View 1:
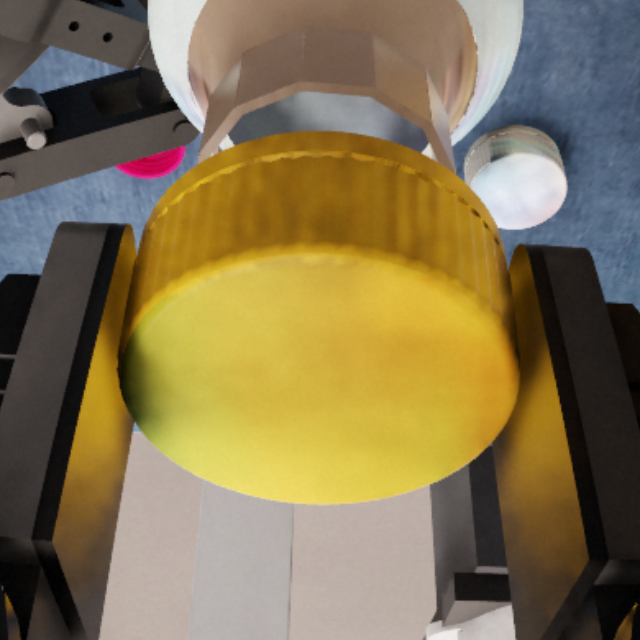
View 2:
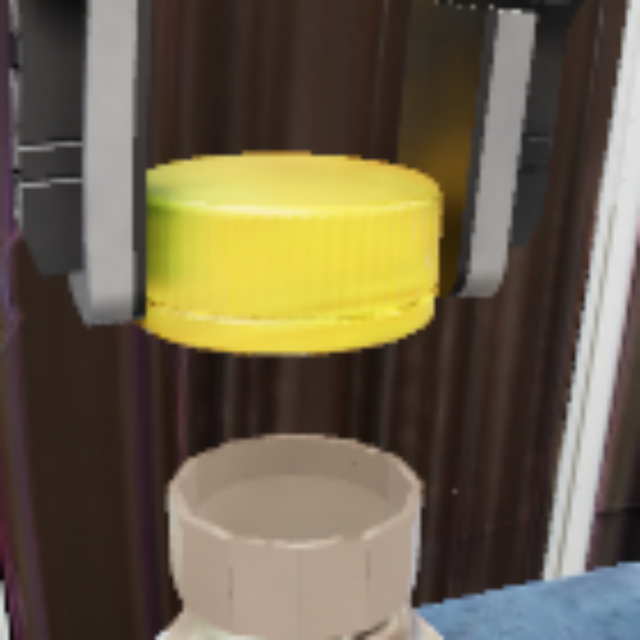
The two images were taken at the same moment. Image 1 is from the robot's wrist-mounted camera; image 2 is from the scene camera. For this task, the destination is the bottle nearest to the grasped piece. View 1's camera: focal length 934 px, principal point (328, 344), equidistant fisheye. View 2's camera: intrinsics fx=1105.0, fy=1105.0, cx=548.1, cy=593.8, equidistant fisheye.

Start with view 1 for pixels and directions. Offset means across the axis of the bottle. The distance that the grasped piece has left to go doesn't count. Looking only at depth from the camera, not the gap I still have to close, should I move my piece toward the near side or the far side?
Toward the far side.
